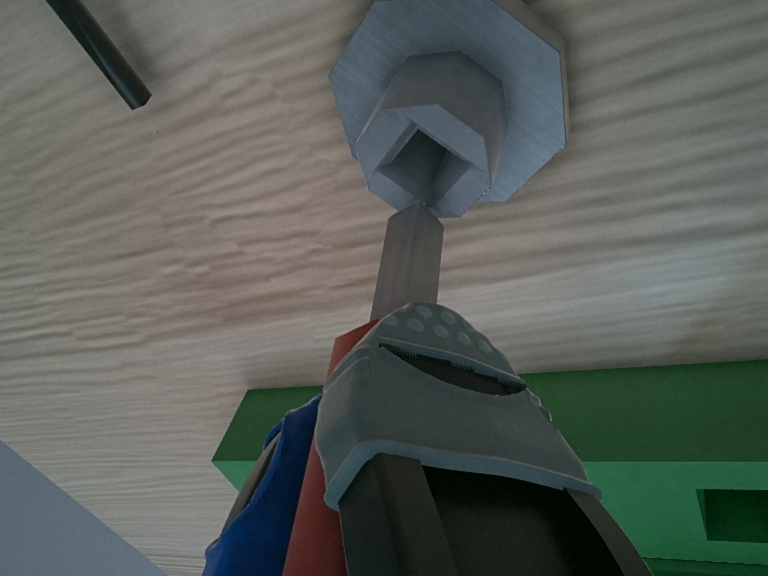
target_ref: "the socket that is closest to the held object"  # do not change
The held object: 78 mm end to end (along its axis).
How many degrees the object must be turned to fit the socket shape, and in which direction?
19° counterclockwise

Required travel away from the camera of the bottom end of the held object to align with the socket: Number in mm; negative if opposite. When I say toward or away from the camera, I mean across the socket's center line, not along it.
-8.6

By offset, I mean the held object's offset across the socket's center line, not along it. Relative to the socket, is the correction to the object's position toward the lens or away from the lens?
Toward the lens

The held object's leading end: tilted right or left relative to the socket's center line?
left

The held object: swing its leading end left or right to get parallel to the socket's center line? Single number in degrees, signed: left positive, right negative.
-8

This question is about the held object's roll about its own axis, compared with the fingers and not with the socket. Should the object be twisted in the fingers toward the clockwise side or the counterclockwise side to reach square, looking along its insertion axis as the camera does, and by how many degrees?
the counterclockwise side, 19 degrees

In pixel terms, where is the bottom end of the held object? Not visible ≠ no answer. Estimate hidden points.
(416, 216)

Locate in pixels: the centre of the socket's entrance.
(422, 166)

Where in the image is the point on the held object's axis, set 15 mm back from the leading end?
(409, 272)

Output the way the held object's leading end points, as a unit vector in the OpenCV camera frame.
[0.12, -0.71, 0.69]

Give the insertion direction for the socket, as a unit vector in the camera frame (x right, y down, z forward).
[0.26, -0.68, 0.68]

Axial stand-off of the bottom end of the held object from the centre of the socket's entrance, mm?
3.3 mm

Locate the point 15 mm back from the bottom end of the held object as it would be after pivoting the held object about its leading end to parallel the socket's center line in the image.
(396, 269)

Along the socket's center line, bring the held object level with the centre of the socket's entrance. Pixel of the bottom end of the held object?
(420, 205)

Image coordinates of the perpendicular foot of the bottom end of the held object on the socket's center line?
(418, 176)
